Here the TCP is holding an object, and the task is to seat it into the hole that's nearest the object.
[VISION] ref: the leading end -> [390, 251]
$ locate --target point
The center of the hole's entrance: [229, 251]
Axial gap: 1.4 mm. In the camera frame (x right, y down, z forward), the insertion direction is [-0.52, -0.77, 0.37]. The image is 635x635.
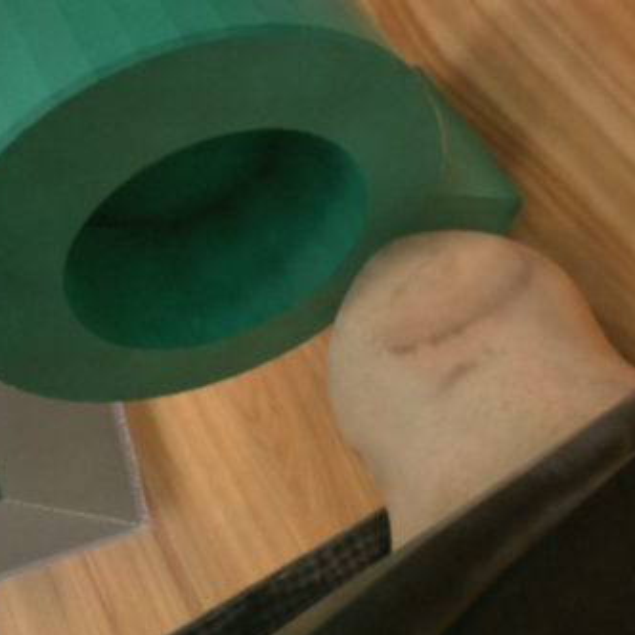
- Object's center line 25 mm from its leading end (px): [495, 417]
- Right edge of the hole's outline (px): [362, 173]
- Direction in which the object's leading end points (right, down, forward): [-0.51, -0.79, 0.35]
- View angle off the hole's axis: 54°
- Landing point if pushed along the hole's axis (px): [384, 243]
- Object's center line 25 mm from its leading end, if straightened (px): [498, 413]
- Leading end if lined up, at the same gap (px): [234, 261]
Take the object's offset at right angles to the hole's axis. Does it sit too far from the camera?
Yes.
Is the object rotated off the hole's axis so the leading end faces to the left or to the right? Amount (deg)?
Right, 1°
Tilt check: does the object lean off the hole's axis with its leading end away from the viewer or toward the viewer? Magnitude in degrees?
Toward, 1°
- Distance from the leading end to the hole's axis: 21.4 mm
